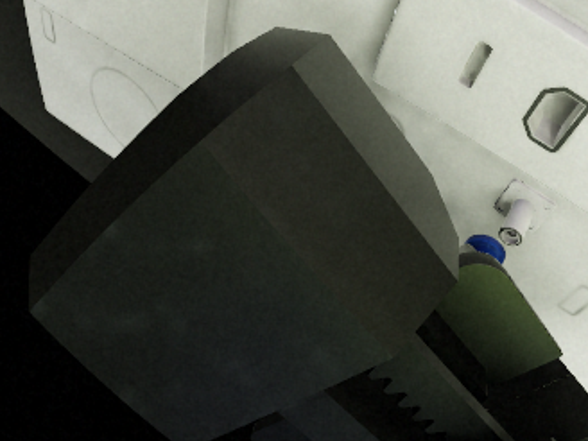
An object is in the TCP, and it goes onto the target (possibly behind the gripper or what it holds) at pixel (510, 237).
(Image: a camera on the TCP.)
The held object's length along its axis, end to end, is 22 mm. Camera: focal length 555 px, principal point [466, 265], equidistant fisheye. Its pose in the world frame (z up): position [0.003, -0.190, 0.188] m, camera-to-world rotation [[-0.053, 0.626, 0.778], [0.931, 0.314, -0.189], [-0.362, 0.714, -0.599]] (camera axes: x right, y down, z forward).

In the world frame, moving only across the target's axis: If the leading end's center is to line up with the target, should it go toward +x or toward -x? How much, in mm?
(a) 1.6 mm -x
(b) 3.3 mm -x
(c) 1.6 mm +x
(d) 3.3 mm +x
b
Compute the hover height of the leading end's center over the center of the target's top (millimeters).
5.7
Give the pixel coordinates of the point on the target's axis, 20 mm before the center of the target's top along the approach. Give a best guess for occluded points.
[490, 281]
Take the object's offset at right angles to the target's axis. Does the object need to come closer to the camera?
Yes.
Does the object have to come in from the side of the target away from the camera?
Yes
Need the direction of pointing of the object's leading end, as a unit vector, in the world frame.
[0.07, -0.04, -1.00]
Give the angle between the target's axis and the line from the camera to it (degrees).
49
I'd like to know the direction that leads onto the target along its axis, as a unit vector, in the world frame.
[0.00, 0.00, -1.00]
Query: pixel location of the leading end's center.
[485, 249]
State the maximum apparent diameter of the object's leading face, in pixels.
43
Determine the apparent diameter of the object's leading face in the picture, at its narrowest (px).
29
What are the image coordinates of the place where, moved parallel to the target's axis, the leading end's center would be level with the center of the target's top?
[491, 238]
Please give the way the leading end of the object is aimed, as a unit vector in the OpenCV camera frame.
[0.32, -0.68, 0.66]
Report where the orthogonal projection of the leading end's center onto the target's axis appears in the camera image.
[504, 249]
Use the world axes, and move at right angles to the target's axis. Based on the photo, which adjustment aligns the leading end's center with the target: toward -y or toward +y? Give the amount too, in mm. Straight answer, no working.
6.4 mm +y
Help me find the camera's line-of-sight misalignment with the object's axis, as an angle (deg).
47
